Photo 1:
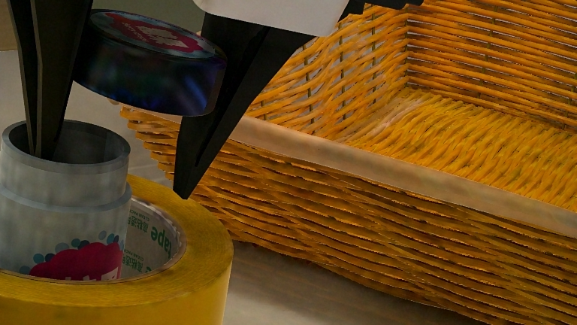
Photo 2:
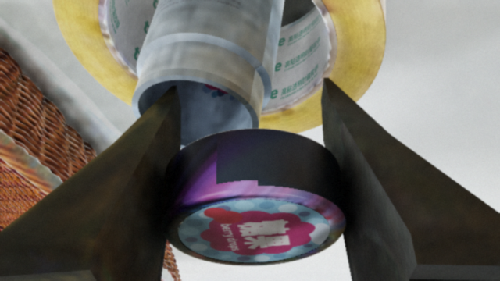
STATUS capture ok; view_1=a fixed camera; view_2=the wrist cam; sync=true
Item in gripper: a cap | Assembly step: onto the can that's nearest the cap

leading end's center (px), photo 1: [137, 86]
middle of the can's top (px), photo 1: [66, 141]
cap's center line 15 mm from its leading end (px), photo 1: [151, 41]
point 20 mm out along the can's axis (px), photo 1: [73, 81]
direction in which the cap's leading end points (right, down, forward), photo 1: [-0.29, 0.92, 0.27]
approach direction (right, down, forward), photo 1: [-0.16, 0.92, 0.36]
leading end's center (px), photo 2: [252, 178]
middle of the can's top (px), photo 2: [195, 118]
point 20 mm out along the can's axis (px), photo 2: [181, 173]
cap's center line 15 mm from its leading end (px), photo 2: [254, 227]
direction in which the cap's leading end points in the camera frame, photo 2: [-0.02, -0.82, 0.57]
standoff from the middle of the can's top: 18.9 mm
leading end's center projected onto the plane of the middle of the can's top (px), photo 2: [261, 125]
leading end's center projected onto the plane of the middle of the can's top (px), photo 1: [130, 143]
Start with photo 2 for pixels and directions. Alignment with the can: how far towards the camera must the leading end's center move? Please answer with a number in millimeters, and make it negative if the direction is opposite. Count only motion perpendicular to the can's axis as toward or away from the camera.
-3.5
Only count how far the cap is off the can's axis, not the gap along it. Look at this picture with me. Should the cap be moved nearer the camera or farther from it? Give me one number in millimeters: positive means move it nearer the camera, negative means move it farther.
-3.5 mm
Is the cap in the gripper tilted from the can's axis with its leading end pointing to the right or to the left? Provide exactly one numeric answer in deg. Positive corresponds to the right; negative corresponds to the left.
-9
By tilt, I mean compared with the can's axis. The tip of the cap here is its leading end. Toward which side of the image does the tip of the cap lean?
Left
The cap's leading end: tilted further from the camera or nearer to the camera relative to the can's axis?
further
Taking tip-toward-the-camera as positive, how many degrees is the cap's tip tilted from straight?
-3 degrees
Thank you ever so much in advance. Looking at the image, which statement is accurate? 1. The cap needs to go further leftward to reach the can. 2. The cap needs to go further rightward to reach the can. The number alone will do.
1
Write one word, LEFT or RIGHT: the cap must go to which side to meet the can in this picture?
LEFT
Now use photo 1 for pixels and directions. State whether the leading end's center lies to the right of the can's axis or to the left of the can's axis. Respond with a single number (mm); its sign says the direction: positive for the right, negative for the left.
19.7
